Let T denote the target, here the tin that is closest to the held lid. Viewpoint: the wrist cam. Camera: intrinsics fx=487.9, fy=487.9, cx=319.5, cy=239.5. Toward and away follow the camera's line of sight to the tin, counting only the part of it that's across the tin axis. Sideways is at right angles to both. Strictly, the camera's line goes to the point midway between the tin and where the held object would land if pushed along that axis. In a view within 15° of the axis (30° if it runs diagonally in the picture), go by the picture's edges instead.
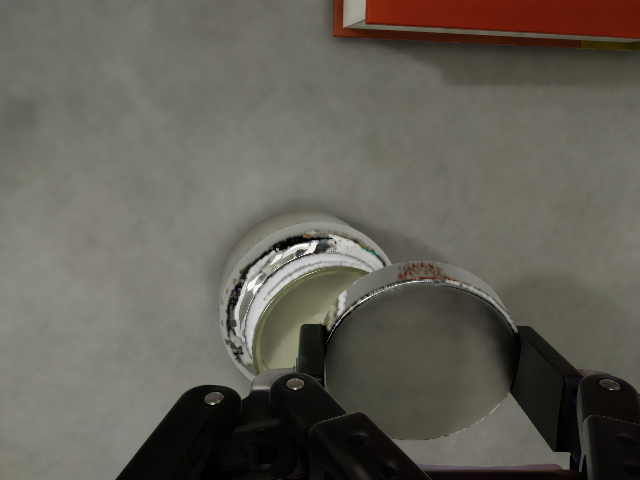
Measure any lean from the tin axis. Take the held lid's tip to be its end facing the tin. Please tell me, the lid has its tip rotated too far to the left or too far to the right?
Too far to the right.
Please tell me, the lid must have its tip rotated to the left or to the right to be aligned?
To the left.
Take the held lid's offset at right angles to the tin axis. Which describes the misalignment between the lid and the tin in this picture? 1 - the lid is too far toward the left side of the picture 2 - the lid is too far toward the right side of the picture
2
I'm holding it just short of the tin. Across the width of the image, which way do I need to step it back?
To the left.
